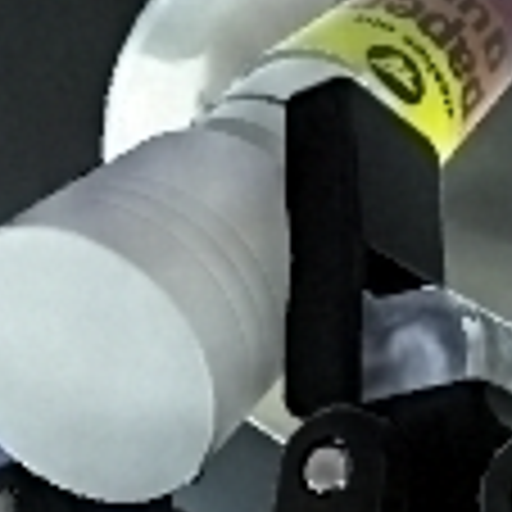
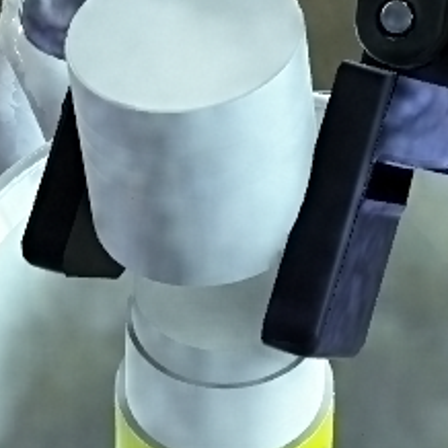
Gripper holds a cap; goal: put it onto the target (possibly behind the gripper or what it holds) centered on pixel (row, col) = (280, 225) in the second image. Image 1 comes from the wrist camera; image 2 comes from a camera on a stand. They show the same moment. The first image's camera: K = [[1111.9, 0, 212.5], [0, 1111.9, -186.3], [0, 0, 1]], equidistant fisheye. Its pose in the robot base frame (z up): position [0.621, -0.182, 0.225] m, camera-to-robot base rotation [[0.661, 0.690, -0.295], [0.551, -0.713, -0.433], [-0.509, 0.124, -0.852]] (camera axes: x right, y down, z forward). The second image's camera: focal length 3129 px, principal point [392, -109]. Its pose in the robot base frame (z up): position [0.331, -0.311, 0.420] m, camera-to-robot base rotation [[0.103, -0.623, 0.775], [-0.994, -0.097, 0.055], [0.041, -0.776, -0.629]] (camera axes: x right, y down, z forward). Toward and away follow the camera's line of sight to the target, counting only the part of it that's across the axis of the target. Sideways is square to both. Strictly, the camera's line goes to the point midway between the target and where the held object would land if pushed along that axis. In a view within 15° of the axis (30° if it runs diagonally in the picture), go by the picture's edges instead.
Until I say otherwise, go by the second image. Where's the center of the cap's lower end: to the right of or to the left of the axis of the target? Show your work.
Leading end at [208, 204], target at [225, 280]
Gap along the axis ≈ 12.0 mm
Pushed straight on, it lands at [208, 269]
Its miss has a component of 17.1 px to the left
Scale that way ≈ 7.53 px/mm
Offset = 17.1 / 7.53 = 2.3 mm
So: left
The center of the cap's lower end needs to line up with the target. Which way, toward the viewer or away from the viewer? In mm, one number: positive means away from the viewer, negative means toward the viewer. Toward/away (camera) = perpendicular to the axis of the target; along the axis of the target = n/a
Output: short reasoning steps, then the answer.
The second image: leading end at [208, 204], target at [225, 280]
The first image: leading end at [212, 252], target at [241, 210]
Let g be the gap along the axis, d the offset away from the second image's camera, and s the offset to the right in the second image
s ≈ -2.3 mm
In the second image it looks 9.8 mm out along the axis: 0.69 g + 0.72 d = 9.8
In the first image it looks 1.6 mm across the axis (down is positive): 0.99 d + 0.17 s = 1.6
Solving: g = 12.1 mm, d = 2.0 mm
So: -2.0
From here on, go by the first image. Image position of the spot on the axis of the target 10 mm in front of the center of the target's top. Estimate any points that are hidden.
[199, 244]
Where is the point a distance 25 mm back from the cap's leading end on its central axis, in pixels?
[95, 349]
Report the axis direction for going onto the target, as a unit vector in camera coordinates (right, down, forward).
[0.51, -0.12, 0.85]
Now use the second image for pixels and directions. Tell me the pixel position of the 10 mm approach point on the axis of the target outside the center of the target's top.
[226, 226]
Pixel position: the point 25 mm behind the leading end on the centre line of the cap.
[188, 60]
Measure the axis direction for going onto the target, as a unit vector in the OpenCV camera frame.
[-0.04, 0.78, 0.63]
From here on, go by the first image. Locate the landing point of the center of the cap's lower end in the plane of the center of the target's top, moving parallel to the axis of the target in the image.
[262, 209]
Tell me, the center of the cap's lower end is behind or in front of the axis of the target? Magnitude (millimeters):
in front, 2.6 mm
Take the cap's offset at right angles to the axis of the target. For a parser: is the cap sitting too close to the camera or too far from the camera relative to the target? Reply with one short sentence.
It is too close to the camera.
